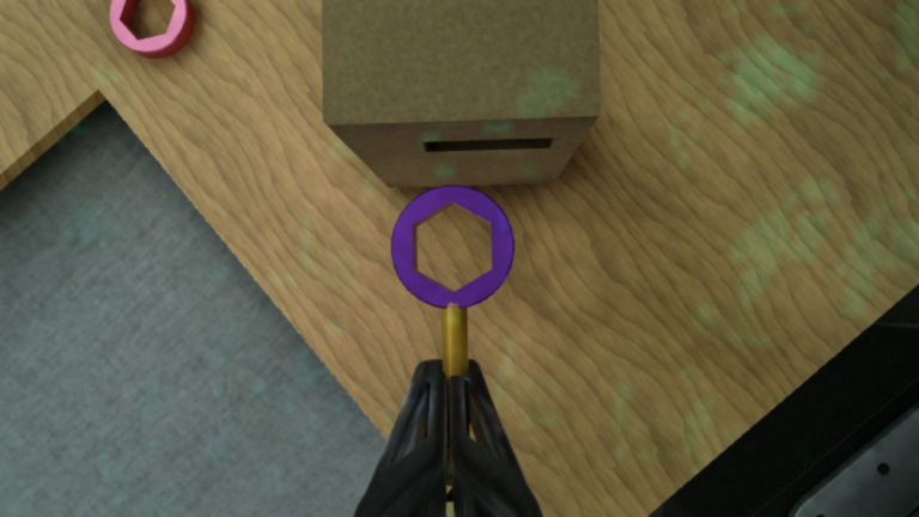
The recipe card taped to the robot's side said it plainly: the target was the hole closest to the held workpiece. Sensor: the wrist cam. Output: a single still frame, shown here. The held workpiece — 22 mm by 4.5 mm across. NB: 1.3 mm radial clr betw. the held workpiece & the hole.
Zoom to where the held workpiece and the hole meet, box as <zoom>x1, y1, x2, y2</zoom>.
<zoom>250, 70, 600, 420</zoom>
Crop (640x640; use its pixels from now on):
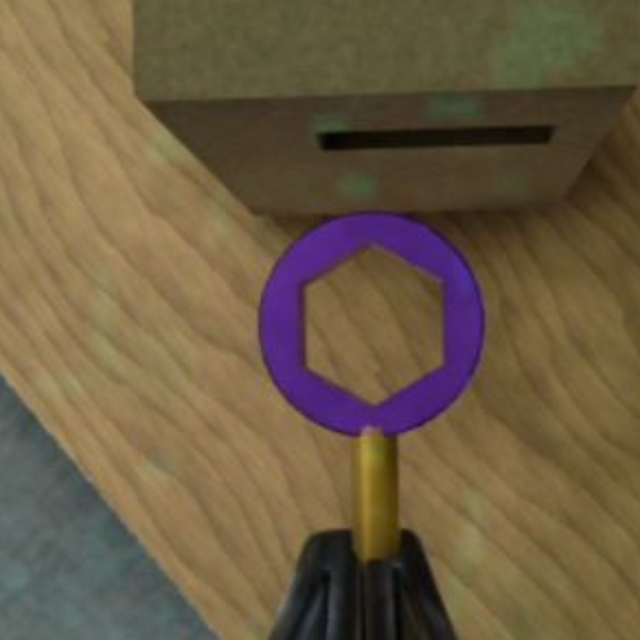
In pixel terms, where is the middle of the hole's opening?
[435, 138]
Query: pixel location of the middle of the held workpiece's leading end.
[370, 214]
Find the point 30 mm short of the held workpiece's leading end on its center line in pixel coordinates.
[374, 518]
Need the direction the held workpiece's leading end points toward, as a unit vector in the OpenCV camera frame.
[-0.01, -1.00, 0.02]
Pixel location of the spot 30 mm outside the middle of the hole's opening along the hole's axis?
[441, 425]
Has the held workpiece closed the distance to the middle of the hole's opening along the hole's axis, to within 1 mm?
No
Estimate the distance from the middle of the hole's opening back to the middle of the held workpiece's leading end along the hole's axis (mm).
8.8 mm
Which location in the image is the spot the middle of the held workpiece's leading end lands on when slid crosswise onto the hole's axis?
[436, 222]
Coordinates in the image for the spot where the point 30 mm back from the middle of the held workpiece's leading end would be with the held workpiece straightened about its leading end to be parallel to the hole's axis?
[376, 519]
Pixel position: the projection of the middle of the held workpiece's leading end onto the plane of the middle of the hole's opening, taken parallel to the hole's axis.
[369, 125]
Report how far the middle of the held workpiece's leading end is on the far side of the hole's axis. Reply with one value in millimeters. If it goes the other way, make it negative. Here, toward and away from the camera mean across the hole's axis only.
-5.2
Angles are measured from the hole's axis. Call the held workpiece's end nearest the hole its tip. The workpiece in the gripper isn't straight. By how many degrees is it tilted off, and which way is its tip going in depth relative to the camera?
2°, tip toward the camera
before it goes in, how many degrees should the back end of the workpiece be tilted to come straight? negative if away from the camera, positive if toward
+2°
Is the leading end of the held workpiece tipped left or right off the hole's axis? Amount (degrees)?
0°
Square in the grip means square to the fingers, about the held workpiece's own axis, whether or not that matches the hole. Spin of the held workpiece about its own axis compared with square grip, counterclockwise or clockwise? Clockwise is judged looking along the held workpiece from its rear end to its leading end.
Counterclockwise
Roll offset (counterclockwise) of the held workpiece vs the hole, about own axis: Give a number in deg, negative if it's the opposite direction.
+3
